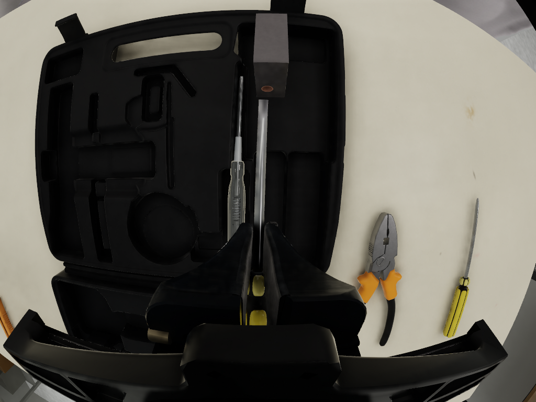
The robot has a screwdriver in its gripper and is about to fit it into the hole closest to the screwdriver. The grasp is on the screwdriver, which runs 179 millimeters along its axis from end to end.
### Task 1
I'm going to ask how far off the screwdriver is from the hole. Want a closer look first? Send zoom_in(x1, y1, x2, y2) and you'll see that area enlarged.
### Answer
zoom_in(220, 70, 320, 170)
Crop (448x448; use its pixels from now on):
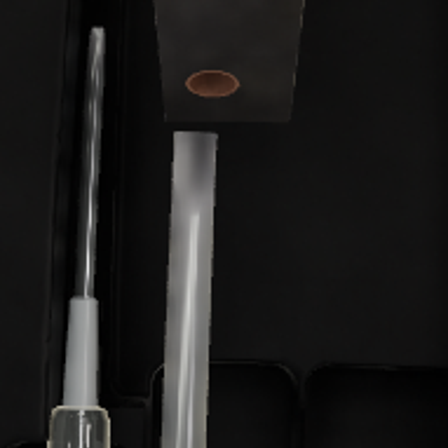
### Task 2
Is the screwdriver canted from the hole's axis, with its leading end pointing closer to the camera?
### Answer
yes
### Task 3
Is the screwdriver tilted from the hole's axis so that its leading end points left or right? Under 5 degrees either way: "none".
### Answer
none
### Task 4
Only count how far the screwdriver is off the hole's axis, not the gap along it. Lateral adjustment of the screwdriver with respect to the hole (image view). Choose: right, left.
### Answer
Right
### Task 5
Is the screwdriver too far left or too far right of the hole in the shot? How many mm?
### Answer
Left, 1.9 mm
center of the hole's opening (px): (212, 83)
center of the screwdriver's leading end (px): (195, 133)
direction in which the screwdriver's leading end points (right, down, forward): [0.03, -1.00, 0.04]
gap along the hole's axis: 7.2 mm
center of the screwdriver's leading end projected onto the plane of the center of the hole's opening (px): (196, 83)
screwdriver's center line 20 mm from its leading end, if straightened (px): (192, 285)
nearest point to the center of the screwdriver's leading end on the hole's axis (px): (211, 133)
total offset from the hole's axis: 1.9 mm
